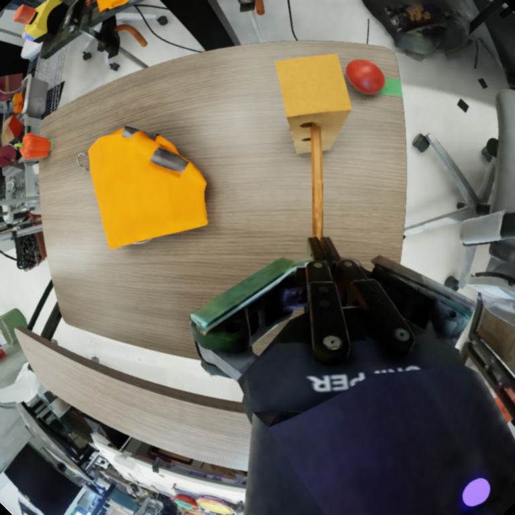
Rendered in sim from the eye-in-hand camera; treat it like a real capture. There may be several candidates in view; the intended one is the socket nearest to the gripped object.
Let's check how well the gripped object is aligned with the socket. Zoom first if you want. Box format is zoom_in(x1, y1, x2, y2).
zoom_in(250, 90, 350, 190)
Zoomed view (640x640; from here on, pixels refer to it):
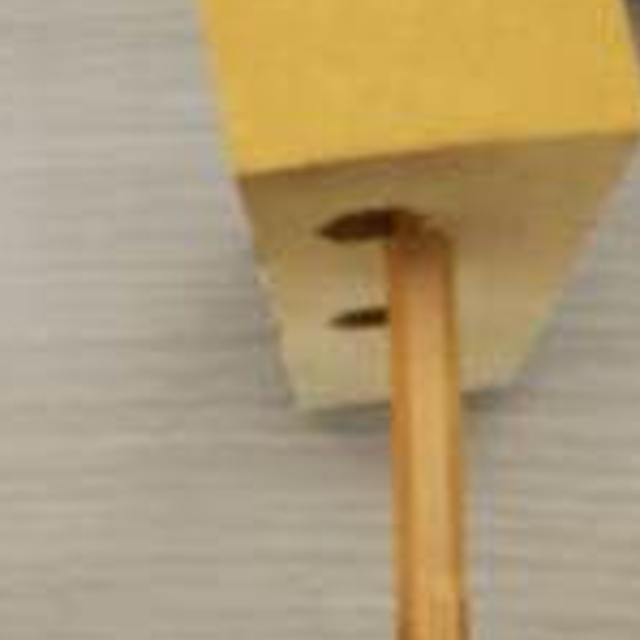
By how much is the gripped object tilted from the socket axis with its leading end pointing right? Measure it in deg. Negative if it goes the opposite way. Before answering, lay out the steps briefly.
Leading end at [418, 233]
30 mm back along its center line: [430, 507]
If it were straight, that would be at [465, 505]
The difference has a component of 35.5 px left
At about 9.45 px/mm, that's 35.5 / 9.45 = 3.8 mm
Its tail end leans asin(3.8 / 30) = 7° that way, so its leading end points right
Answer: +7
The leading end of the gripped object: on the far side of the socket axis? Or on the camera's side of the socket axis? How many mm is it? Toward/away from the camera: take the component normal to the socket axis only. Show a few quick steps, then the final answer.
Leading end at [418, 233], socket at [371, 225]
Gap along the axis ≈ 0.5 mm
Pushed straight in, it lands at [417, 229]
Its miss has a component of 10.5 px away from the camera
Scale that way ≈ 2.45 px/mm
Offset = 10.5 / 2.45 = 4.3 mm
Answer: far side, 4.3 mm
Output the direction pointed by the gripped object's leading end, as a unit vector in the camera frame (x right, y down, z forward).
[-0.04, -0.96, -0.28]
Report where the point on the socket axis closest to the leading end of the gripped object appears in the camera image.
[372, 229]
